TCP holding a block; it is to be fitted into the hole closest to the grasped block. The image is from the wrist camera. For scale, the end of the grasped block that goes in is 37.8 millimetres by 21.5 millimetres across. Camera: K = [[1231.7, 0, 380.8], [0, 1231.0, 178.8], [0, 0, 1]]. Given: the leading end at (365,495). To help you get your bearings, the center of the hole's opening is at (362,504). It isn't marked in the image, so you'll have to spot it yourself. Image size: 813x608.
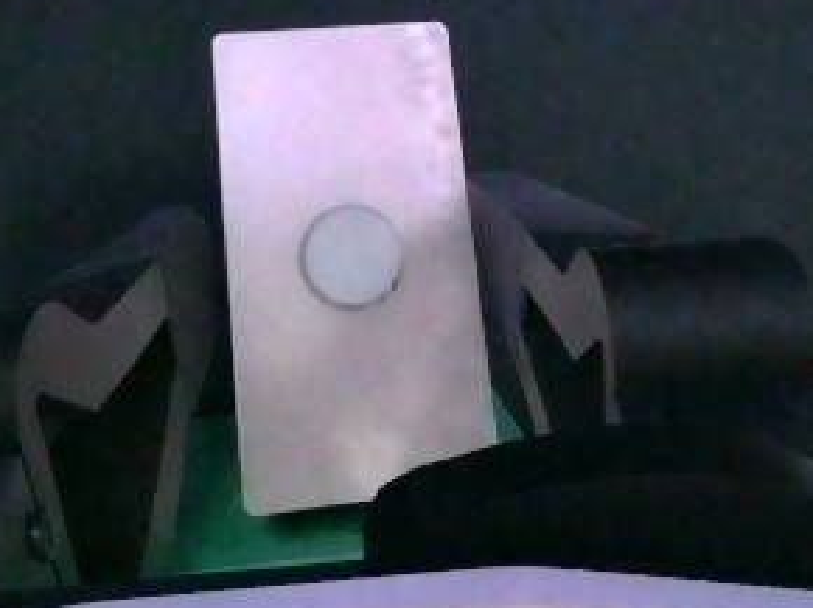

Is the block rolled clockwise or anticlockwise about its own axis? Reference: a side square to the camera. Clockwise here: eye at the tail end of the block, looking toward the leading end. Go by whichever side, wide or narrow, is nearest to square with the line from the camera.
Anticlockwise

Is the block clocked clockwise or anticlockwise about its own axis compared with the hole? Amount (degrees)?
Anticlockwise, 4°

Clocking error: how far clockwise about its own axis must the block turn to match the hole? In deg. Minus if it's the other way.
4

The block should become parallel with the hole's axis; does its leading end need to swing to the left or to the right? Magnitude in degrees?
Right, 1°

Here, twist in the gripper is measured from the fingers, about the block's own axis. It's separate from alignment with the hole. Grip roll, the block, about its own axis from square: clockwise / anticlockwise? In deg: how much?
Anticlockwise, 7°

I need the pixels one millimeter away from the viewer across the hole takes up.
2.2

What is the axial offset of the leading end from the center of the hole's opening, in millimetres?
2.3 mm

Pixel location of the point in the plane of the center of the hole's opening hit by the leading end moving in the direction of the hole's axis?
(366,510)

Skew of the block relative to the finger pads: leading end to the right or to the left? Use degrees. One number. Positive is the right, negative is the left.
-1

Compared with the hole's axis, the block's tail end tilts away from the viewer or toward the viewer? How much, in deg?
Away, 12°

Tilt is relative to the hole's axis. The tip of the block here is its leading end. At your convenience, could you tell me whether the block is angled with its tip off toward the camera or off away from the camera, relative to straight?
Toward

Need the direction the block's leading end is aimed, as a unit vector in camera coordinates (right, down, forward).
[0.08, 0.99, -0.13]

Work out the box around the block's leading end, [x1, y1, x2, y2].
[243, 477, 497, 517]

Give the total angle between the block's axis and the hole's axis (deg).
12°
